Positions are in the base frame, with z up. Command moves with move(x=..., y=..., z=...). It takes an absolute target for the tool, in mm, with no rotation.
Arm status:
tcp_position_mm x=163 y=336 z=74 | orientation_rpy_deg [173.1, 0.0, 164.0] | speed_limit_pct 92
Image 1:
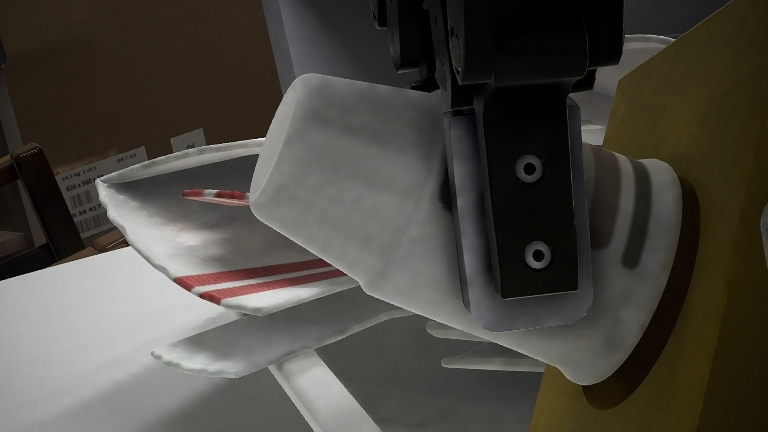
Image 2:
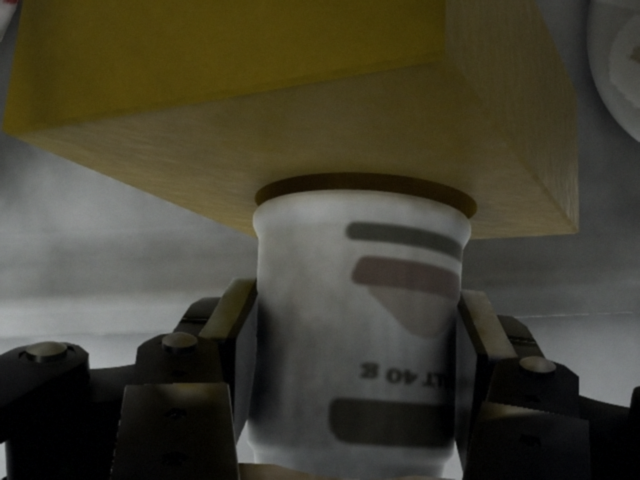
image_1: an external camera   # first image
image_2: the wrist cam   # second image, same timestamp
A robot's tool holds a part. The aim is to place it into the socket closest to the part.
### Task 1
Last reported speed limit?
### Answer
92%
